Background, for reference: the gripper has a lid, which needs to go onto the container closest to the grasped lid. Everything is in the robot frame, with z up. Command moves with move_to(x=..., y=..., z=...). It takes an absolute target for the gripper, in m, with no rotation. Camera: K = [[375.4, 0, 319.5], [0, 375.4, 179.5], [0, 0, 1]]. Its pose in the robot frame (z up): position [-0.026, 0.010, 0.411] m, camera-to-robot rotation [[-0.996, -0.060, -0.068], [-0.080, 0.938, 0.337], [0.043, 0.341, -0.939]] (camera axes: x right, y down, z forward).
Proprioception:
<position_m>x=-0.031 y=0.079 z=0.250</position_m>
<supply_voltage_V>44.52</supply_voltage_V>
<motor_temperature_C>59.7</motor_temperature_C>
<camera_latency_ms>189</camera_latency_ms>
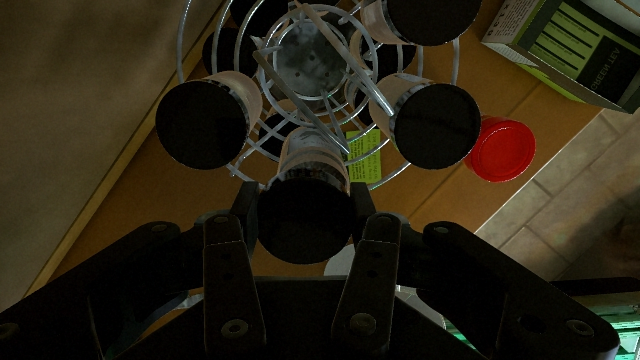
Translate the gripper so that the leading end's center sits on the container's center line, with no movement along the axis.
move_to(x=-0.036, y=0.082, z=0.250)
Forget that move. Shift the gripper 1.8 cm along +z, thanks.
move_to(x=-0.031, y=0.079, z=0.268)
